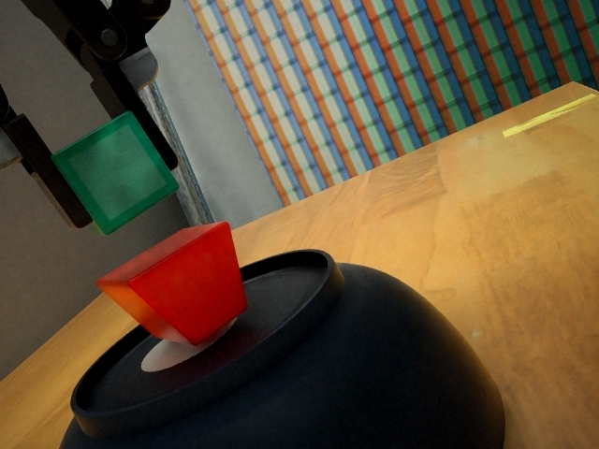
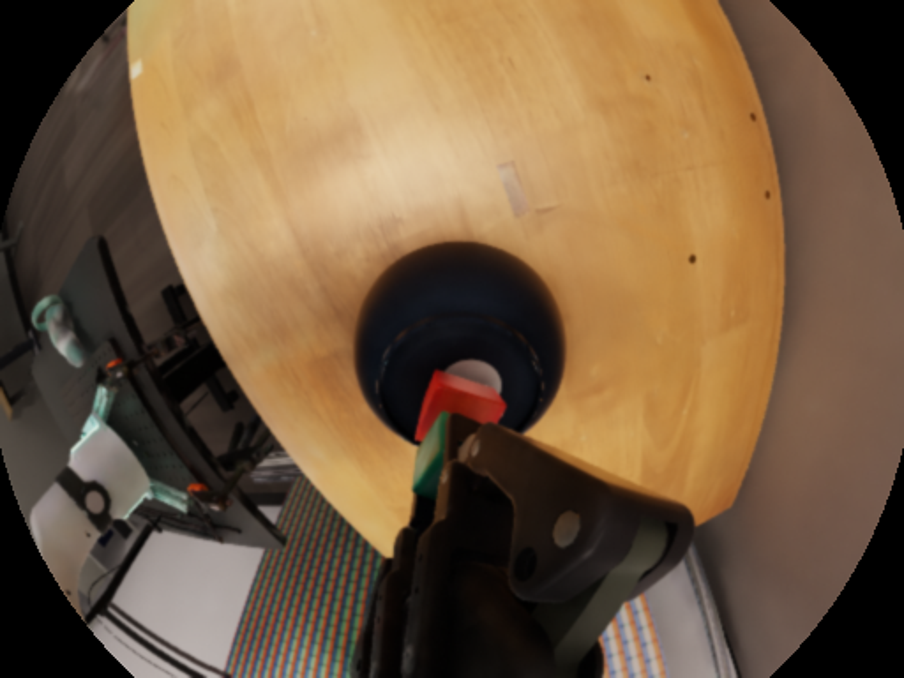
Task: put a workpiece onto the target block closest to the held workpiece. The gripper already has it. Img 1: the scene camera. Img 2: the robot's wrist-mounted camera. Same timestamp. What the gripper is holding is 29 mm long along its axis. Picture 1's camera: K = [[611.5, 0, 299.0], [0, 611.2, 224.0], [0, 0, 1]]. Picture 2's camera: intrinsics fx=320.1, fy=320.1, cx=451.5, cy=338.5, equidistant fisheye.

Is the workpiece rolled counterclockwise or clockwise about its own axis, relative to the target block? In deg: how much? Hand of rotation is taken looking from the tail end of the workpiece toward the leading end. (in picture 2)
9° clockwise
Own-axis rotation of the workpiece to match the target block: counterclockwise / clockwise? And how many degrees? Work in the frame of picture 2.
9° counterclockwise
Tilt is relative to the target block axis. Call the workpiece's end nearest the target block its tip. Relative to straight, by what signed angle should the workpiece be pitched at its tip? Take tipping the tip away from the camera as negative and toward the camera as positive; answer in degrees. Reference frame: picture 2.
+4°
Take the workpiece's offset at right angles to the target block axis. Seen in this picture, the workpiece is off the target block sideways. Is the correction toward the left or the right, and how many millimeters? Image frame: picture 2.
Toward the right, 2.9 mm
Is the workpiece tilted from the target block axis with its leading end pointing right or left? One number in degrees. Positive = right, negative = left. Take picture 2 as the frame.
-2
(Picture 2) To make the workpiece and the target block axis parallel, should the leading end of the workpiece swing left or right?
right
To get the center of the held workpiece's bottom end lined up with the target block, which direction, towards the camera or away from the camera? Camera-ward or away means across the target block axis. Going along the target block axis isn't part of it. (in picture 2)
away
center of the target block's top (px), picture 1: (159, 251)
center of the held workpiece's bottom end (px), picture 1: (136, 212)
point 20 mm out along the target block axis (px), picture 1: (130, 200)
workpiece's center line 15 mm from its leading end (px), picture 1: (111, 174)
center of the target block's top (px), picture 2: (459, 425)
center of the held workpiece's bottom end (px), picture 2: (453, 441)
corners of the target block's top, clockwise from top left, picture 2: (437, 384), (507, 406), (477, 458), (414, 440)
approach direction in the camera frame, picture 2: [0.02, -0.41, 0.91]
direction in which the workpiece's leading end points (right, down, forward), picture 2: [-0.02, -0.34, 0.94]
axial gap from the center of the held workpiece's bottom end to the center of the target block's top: 15.7 mm
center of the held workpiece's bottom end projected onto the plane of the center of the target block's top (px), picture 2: (453, 421)
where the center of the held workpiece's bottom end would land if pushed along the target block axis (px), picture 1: (159, 252)
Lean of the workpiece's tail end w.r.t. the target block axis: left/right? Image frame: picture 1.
left
